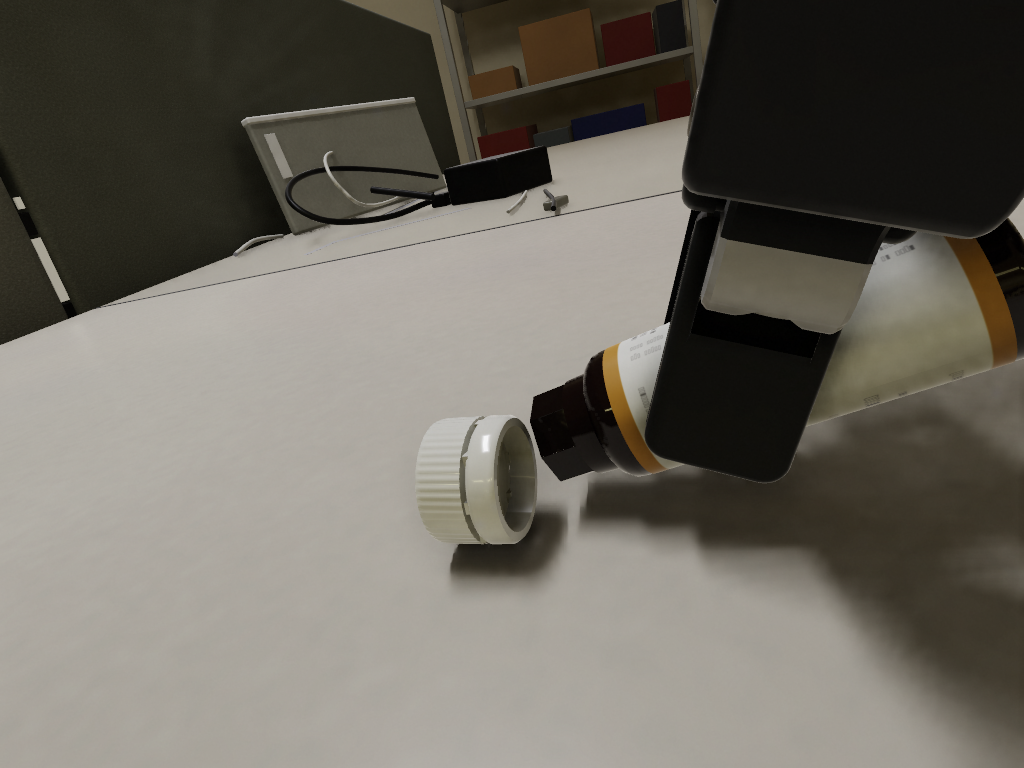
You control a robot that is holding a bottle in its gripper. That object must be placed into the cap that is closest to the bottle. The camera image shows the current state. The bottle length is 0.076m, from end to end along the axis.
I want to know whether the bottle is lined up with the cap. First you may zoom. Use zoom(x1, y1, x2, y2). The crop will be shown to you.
zoom(460, 150, 1010, 700)
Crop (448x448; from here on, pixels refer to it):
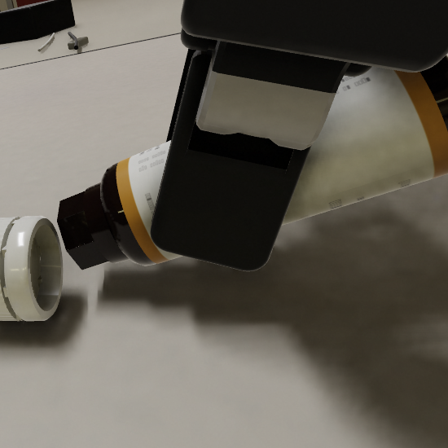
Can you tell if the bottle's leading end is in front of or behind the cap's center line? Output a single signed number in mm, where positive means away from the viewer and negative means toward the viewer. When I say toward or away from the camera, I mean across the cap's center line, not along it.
+11
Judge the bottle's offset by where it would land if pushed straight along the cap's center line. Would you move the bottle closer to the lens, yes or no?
Yes
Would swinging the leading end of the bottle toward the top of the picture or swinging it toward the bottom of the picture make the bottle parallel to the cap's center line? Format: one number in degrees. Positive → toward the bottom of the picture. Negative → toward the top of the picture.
-15
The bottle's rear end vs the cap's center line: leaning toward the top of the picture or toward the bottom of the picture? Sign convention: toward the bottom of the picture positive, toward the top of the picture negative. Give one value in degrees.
-15
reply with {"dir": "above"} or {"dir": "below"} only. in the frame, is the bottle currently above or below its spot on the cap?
{"dir": "above"}
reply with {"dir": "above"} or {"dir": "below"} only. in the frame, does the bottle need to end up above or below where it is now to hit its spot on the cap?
{"dir": "below"}
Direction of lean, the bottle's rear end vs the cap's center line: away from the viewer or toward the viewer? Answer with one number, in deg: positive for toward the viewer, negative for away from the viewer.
+7
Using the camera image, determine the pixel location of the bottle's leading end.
(76, 234)
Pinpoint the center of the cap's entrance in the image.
(46, 267)
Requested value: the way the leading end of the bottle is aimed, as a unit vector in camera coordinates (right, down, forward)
[-0.84, 0.35, 0.42]
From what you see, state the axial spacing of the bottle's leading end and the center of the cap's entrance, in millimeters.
4 mm
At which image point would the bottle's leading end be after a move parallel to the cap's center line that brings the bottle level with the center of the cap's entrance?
(62, 235)
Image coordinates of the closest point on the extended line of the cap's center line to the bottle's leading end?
(62, 267)
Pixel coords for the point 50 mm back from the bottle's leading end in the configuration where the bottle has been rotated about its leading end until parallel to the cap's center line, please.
(313, 222)
